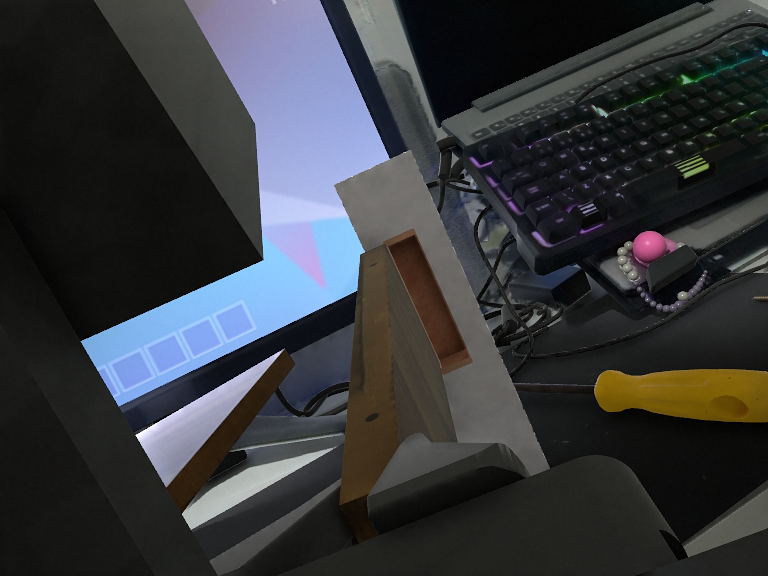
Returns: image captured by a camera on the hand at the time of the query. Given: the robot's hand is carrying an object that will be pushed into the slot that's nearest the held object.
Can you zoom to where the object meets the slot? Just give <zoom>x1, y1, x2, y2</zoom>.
<zoom>220, 170, 530, 480</zoom>
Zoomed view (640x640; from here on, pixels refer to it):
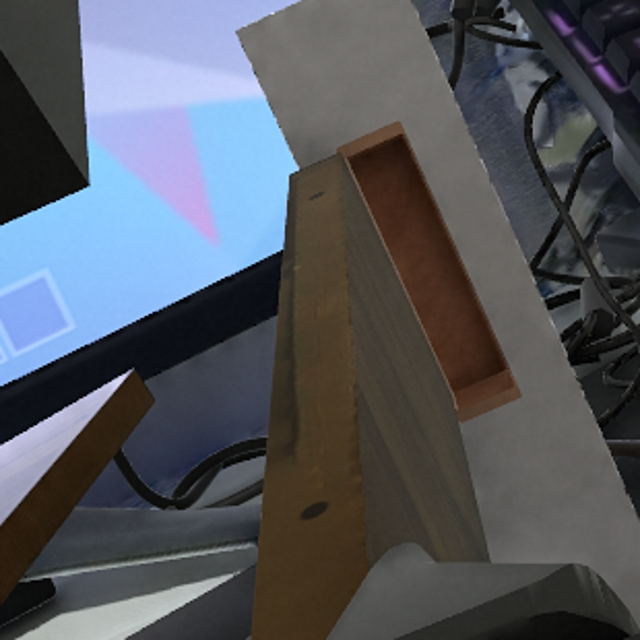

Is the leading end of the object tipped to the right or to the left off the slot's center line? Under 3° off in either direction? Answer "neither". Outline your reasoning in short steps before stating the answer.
Leading end at (372, 288)
50 mm back along its center line: (381, 364)
If it were straight, that would be at (377, 341)
The difference has a component of 4.4 px to the right
At about 5.03 px/mm, that's 4.4 / 5.03 = 0.9 mm
Its back end leans asin(0.9 / 50) = 1° that way, so its leading end points to the left
Answer: neither

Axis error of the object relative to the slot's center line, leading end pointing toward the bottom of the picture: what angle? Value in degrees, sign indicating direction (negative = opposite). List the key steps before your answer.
Leading end at (372, 288)
50 mm back along its center line: (381, 364)
If it were straight, that would be at (377, 341)
The difference has a component of 23.8 px toward the bottom of the picture
At about 4.88 px/mm, that's 23.8 / 4.88 = 4.9 mm
Its back end leans asin(4.9 / 50) = 6° that way, so its leading end points toward the top of the picture
Answer: -6

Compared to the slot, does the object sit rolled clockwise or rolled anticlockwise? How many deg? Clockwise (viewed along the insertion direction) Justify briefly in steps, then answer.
Across its leading end, its midline runs from (347, 299) to (398, 277)
Matched to the slot, that would run from (347, 299) to (398, 277)
So it's rolled about 0°
Answer: 0°
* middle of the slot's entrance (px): (430, 274)
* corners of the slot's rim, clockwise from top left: (343, 159), (402, 132), (515, 386), (457, 411)
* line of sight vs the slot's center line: 12°
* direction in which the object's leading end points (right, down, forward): [-0.01, -0.28, 0.96]

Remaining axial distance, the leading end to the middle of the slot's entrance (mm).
Can't tell exactly when looking along the axis: probably 0 to 23 mm. A look from the side would help.
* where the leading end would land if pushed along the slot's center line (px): (372, 279)
